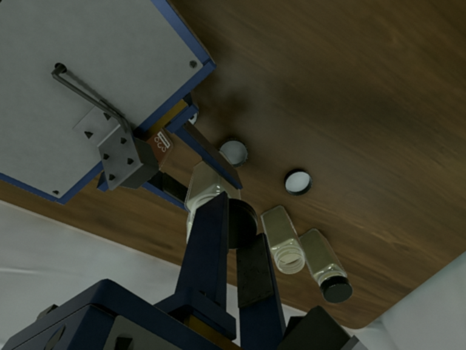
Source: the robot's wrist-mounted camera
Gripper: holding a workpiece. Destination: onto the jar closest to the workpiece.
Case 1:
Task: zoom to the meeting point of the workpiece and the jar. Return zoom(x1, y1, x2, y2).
zoom(150, 150, 300, 300)
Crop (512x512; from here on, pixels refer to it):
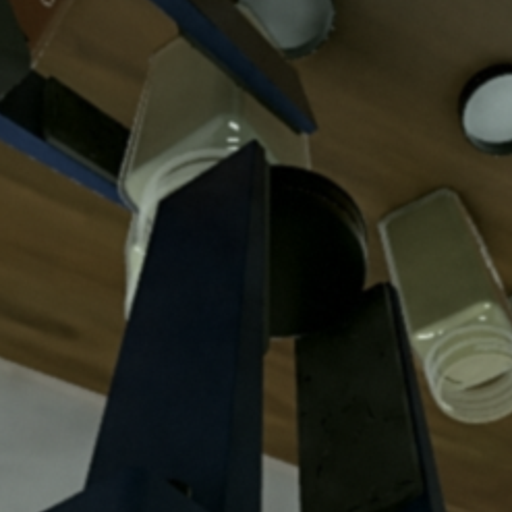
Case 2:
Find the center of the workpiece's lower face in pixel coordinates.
[276, 236]
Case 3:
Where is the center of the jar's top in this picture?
[214, 246]
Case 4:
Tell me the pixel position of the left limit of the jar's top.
[137, 246]
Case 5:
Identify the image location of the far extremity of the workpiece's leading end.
[273, 302]
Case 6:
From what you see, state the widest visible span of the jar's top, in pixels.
151 px
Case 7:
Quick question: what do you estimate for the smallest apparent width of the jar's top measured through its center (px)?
123 px
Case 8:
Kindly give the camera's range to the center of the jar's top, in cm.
19.4 cm
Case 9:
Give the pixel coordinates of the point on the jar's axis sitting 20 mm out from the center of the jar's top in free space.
[210, 304]
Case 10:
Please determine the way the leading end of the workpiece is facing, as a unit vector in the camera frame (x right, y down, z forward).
[0.02, -0.51, 0.86]
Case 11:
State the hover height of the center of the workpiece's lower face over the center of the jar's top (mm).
5.0 mm
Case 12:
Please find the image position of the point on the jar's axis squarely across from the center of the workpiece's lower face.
[213, 260]
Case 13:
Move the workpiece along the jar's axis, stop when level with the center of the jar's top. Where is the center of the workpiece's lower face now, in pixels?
[275, 223]
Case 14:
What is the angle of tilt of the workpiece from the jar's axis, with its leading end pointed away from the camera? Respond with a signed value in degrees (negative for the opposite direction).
-4.8
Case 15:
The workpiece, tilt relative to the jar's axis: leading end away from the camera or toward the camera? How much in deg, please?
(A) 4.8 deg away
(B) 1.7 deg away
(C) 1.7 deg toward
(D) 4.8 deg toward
D
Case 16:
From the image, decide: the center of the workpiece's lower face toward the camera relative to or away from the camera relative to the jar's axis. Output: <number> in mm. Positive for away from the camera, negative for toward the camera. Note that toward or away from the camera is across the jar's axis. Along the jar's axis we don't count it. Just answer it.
-6.7
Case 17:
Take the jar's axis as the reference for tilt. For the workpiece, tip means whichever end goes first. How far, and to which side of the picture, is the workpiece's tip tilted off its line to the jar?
2.7° to the right
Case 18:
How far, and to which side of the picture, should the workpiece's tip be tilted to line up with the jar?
2.7° to the left
